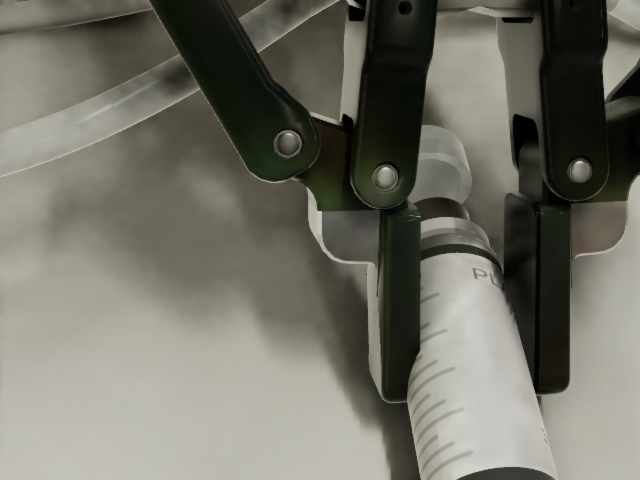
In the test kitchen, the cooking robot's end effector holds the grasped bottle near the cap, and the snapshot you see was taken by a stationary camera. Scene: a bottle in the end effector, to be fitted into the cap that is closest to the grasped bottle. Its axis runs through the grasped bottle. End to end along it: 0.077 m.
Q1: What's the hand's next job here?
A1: It's lined up and straight, so guide it straight in.
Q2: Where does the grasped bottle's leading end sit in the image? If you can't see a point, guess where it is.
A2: [431, 222]
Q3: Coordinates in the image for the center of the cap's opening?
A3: [423, 188]
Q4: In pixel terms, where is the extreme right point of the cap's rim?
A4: [463, 179]
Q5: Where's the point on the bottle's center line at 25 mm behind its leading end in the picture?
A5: [451, 309]
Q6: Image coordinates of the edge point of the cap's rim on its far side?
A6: [429, 215]
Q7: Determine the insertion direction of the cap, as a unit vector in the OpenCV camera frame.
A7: [-0.09, -0.72, 0.69]
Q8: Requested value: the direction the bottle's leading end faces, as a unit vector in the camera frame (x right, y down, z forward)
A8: [-0.09, -0.72, 0.69]
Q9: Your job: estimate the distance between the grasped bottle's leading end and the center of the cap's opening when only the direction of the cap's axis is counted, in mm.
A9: 10.9
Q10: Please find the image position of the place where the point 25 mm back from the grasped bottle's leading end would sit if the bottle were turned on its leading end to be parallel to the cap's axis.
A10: [450, 309]
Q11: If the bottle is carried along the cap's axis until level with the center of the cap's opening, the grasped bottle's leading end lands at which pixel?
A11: [424, 188]
